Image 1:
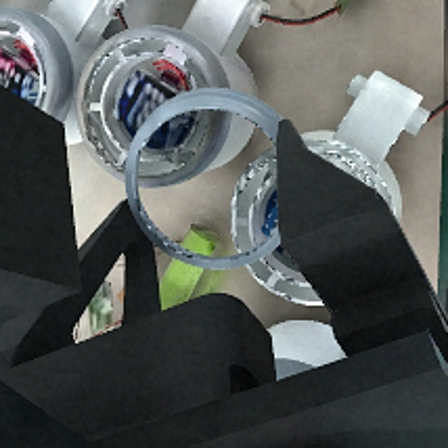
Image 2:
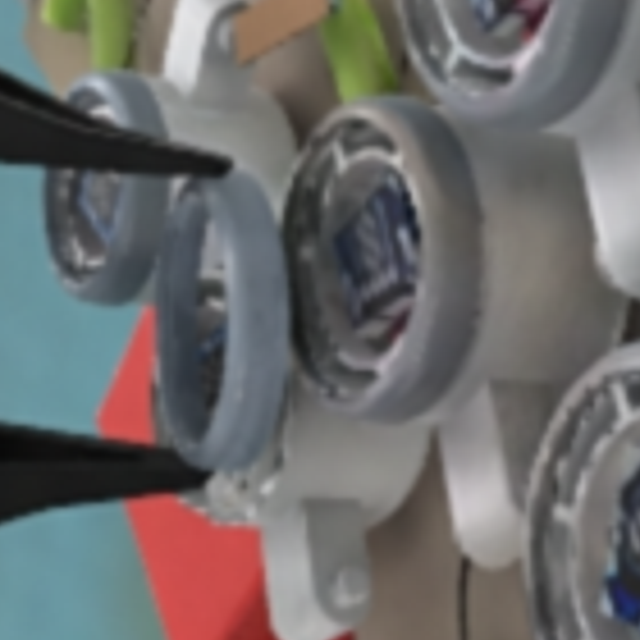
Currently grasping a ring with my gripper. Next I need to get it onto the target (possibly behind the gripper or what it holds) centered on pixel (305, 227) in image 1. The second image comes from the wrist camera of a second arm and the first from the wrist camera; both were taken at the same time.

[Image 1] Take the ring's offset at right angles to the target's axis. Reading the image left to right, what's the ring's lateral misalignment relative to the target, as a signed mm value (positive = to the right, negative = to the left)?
-28.6 mm
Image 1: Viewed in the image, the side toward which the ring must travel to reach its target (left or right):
Right
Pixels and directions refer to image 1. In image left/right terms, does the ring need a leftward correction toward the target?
No
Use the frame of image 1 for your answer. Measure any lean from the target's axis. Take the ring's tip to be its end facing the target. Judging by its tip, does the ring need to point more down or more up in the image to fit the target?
down
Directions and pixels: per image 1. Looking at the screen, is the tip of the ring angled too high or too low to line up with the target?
Too high
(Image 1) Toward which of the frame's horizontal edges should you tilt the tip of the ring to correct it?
Toward the bottom edge
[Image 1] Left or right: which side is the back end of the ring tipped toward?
Right
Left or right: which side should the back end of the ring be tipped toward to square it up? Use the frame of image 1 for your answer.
Left
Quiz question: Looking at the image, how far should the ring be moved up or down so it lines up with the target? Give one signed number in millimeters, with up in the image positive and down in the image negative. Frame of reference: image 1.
-16.9 mm
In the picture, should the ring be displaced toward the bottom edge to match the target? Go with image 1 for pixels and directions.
Yes
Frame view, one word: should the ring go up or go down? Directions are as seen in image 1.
down
